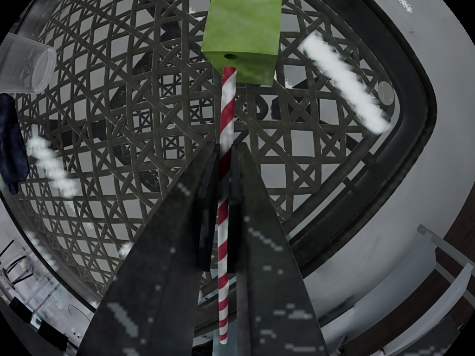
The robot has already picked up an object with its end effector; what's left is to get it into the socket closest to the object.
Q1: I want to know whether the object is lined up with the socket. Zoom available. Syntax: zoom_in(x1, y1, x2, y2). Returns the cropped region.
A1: zoom_in(180, 10, 280, 110)
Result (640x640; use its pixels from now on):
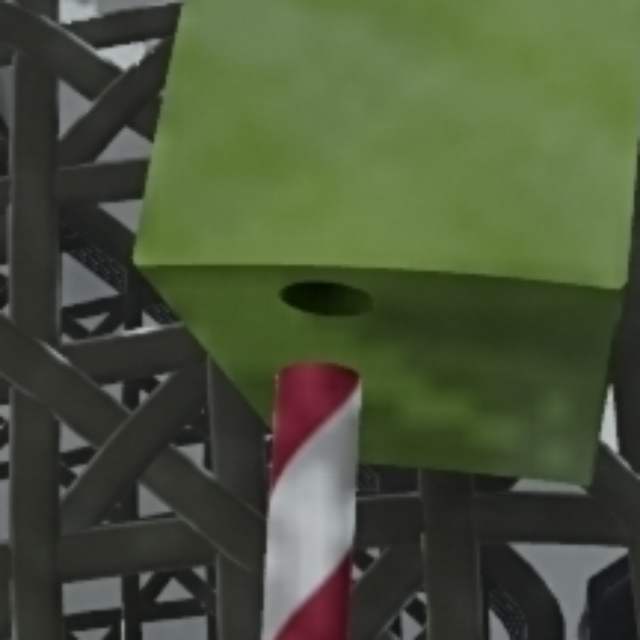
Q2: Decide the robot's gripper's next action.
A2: Swing the object's rear end 4° left and 4° away from the camera, pivoting on its leading end. Then push it straight in.
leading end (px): (318, 377)
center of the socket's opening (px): (327, 299)
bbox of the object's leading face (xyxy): [276, 361, 361, 392]
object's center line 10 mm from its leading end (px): (312, 494)
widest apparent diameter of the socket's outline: 97 px
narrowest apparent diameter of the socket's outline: 34 px
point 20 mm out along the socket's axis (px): (296, 535)
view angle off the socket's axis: 68°
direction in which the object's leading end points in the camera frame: [0.04, -0.98, -0.19]
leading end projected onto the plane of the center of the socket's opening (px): (329, 301)
